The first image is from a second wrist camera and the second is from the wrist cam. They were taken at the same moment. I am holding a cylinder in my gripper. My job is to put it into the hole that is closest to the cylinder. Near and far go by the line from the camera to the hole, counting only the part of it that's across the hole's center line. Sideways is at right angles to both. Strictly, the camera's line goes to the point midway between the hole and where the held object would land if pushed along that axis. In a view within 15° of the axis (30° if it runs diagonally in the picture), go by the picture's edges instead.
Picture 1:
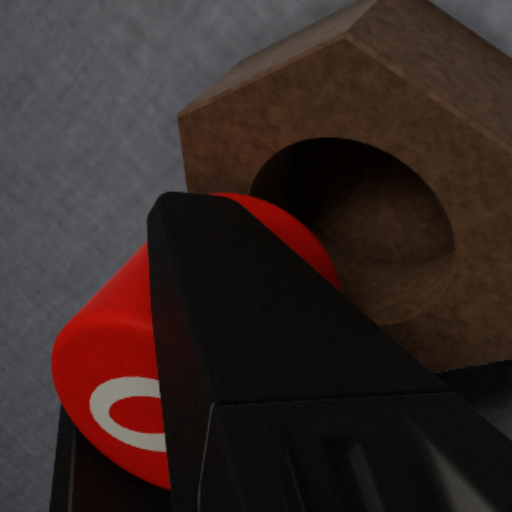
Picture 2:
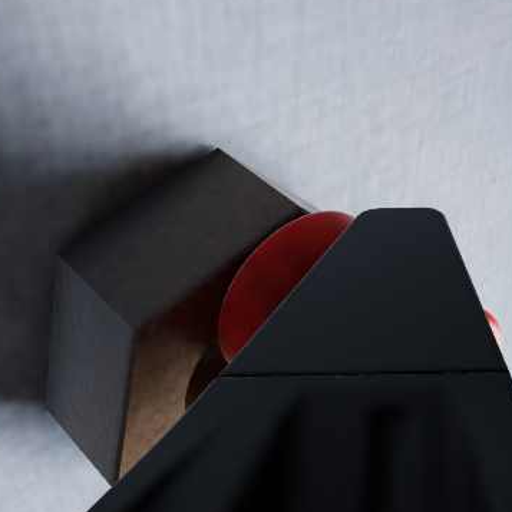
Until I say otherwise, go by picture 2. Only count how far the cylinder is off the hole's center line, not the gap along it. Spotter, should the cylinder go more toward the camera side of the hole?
No
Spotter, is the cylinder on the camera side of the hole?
Yes
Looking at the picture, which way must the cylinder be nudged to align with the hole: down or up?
Down
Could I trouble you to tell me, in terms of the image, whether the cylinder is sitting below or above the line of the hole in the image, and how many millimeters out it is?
Above, 11.5 mm
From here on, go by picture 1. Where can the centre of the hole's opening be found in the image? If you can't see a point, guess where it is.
(346, 237)
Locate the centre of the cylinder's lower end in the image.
(252, 275)
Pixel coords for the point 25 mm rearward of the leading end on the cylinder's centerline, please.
(165, 390)
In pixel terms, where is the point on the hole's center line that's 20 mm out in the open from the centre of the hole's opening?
(287, 326)
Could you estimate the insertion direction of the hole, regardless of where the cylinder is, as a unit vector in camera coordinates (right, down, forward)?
[0.40, -0.54, 0.74]
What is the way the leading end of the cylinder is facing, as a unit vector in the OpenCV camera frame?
[0.39, -0.54, 0.75]
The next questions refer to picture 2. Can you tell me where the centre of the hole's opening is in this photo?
(265, 365)
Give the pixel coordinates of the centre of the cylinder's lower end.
(294, 291)
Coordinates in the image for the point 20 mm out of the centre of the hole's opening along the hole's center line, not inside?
(349, 441)
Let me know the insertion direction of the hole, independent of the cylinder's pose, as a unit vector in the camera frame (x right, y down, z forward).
[-0.71, -0.51, 0.49]
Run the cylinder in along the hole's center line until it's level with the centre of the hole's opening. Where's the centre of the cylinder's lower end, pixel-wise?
(284, 283)
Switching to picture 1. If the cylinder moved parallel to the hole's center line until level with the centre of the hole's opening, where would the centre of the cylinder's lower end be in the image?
(259, 265)
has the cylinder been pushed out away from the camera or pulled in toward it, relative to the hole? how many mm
pushed out away from the camera, 13.9 mm
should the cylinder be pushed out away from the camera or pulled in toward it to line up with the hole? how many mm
pulled in toward the camera, 13.9 mm
